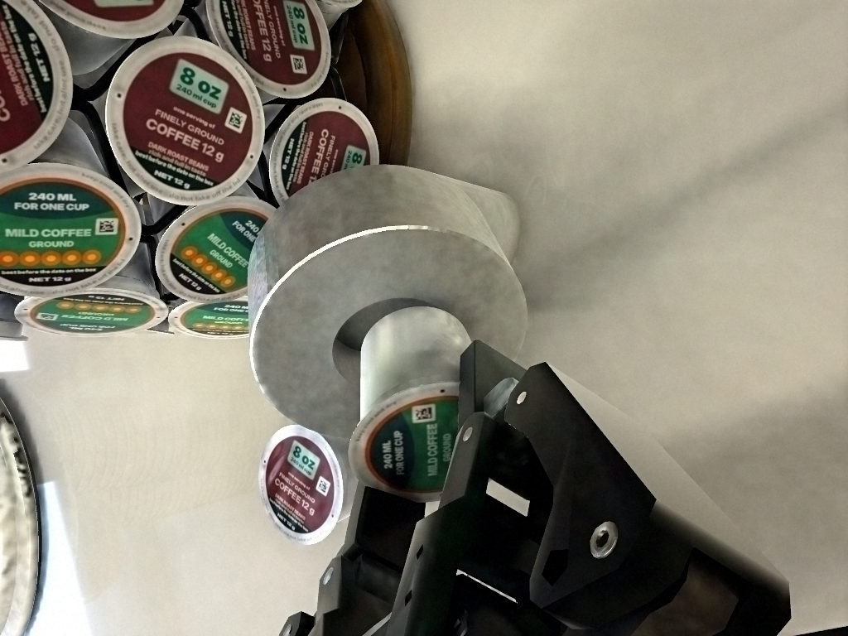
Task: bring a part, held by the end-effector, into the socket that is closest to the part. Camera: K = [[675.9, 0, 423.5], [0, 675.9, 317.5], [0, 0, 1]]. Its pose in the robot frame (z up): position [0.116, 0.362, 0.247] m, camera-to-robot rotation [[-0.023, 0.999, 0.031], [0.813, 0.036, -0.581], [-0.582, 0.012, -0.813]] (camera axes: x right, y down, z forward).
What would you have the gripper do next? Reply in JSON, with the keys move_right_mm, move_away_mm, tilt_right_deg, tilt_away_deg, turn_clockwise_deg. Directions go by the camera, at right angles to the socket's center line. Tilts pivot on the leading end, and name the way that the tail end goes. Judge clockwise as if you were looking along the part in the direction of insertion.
{"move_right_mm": -6.6, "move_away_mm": -0.2, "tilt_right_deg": 3, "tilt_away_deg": 2, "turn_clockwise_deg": 0}
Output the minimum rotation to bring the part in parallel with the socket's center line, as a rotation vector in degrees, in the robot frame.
[-3, 2, 1]
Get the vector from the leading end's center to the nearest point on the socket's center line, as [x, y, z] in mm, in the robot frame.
[1.8, -4.9, 4.0]
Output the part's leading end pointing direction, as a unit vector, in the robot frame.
[-0.59, -0.60, -0.54]
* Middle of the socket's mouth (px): (394, 347)
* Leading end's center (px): (414, 346)
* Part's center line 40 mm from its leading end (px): (434, 435)
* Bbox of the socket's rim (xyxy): [332, 297, 454, 391]
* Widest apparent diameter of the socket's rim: 124 px
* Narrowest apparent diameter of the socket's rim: 91 px
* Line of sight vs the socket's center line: 42.9 deg
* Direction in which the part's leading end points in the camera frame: [-0.16, -0.62, 0.77]
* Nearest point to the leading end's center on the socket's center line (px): (395, 351)
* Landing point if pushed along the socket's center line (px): (413, 342)
